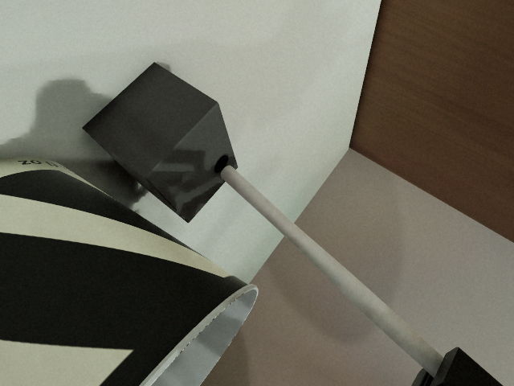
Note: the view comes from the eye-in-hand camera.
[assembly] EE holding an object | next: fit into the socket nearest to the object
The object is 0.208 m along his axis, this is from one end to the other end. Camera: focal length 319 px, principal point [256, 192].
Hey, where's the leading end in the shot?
[226, 171]
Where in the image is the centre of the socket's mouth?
[221, 164]
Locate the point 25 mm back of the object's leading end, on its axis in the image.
[260, 203]
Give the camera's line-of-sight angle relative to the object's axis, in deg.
59
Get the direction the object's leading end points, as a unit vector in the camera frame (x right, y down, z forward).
[-0.67, -0.61, 0.42]
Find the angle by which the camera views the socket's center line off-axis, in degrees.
64
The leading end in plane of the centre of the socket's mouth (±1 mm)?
No
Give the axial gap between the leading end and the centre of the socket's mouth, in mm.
5.0
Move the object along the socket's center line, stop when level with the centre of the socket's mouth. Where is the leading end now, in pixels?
[218, 166]
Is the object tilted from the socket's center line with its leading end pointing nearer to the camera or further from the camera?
Further
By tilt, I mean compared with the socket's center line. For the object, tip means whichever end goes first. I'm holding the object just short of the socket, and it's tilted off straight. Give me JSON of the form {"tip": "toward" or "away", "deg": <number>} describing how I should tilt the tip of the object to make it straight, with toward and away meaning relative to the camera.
{"tip": "toward", "deg": 7}
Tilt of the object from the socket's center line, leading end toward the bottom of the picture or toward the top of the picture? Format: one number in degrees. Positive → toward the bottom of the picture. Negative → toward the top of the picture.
-6
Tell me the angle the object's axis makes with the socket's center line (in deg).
10
